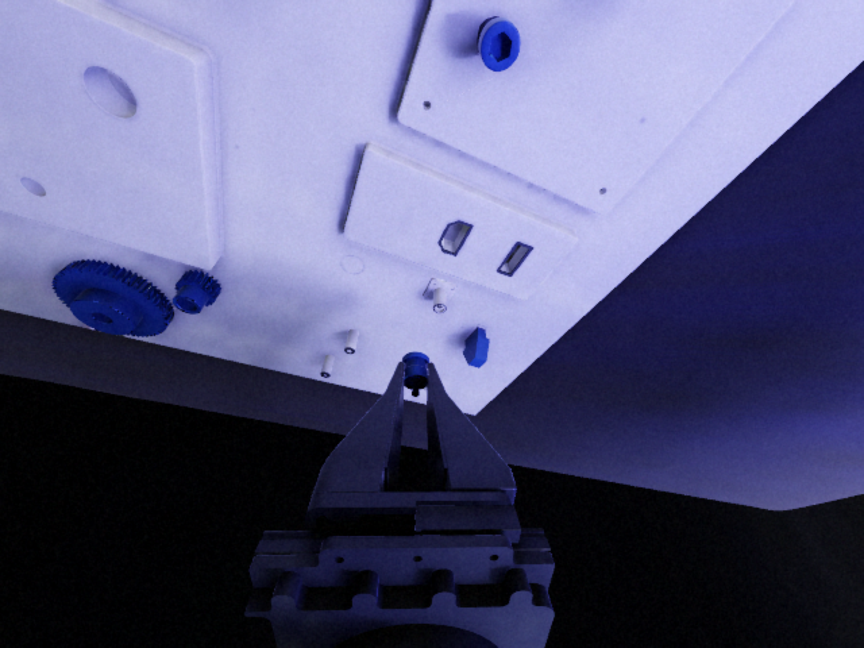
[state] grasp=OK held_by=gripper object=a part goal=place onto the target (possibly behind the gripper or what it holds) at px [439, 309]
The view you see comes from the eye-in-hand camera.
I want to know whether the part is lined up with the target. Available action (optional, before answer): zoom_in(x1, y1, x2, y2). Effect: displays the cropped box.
zoom_in(340, 290, 490, 440)
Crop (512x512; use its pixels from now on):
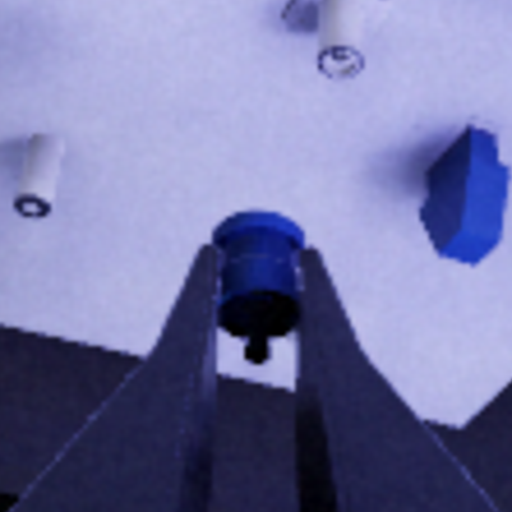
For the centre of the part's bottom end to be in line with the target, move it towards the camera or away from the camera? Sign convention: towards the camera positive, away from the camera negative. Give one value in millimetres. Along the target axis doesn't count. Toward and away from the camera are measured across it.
-1.5
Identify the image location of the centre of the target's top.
(339, 64)
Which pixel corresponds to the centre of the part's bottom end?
(258, 237)
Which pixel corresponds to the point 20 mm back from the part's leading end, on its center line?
(255, 347)
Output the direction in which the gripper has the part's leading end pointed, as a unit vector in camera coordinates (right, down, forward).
[-0.01, -0.72, 0.70]
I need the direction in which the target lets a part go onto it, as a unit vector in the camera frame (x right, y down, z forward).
[0.02, -0.74, 0.67]
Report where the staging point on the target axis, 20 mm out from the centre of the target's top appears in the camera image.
(339, 148)
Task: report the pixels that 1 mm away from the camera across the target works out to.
3.9
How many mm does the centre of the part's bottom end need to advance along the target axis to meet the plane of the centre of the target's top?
40.2 mm
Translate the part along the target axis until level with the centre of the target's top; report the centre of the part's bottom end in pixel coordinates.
(269, 56)
